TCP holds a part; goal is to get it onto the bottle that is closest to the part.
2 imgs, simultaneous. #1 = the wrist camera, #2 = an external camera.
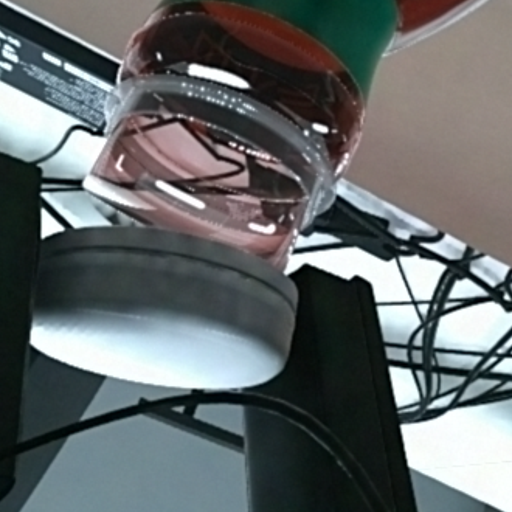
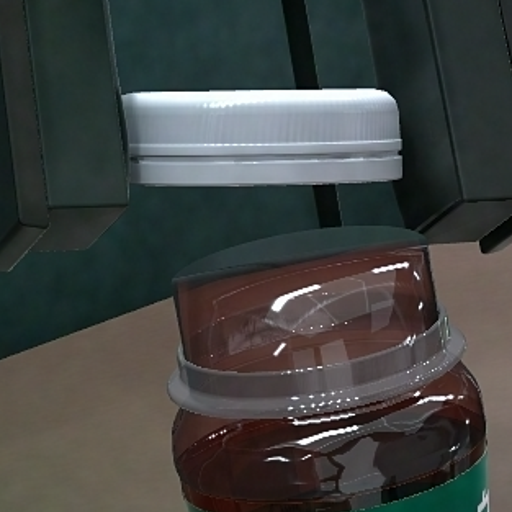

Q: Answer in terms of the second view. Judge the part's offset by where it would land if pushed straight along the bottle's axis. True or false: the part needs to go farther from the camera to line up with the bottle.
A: False
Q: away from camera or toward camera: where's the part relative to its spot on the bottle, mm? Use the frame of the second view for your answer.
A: away from camera, 5.1 mm
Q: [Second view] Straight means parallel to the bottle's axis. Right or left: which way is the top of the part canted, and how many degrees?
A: Right, 8 degrees
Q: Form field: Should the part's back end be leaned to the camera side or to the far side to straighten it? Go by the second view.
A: The back end should be leaned 11° to the camera side.
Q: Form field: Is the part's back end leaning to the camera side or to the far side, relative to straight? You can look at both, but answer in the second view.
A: The back end leans 11° to the far side.
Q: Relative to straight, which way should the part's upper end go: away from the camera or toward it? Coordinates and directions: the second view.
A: Its upper end should go toward the camera.
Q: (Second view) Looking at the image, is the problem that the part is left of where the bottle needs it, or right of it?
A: It's left of it.
